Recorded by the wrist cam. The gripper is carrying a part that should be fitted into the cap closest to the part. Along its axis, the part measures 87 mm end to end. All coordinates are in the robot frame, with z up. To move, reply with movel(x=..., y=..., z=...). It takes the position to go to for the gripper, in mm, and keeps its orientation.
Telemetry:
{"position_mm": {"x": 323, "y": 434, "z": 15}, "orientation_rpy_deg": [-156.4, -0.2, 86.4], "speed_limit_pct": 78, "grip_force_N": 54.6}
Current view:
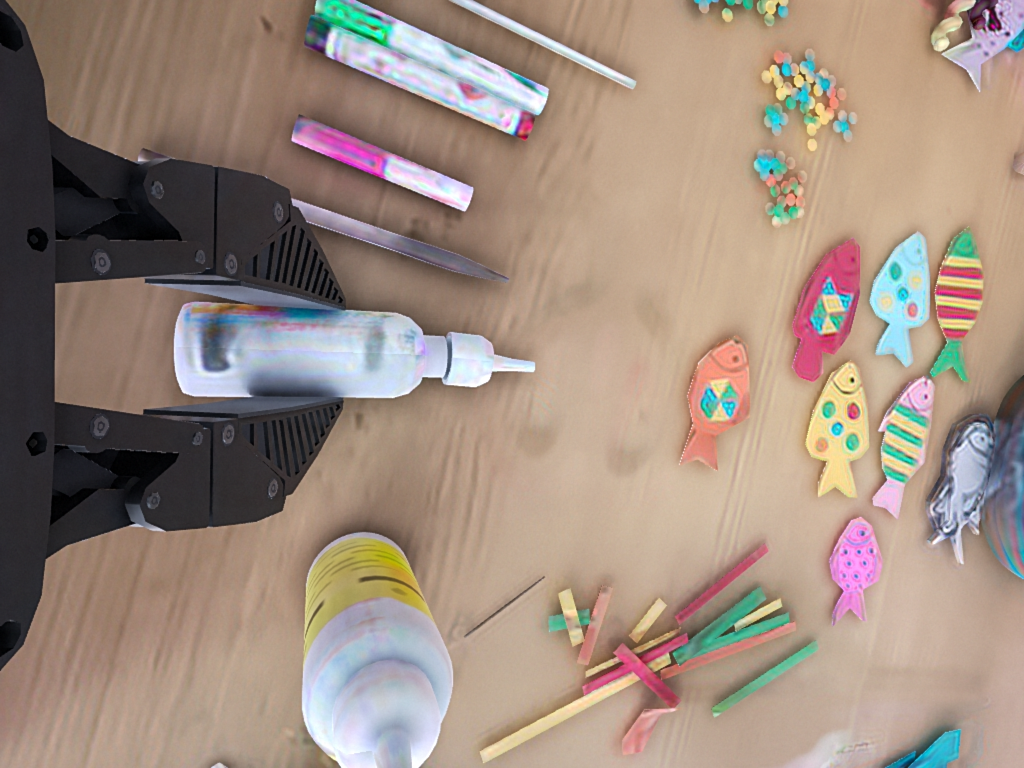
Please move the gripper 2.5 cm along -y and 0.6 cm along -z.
movel(x=323, y=409, z=9)
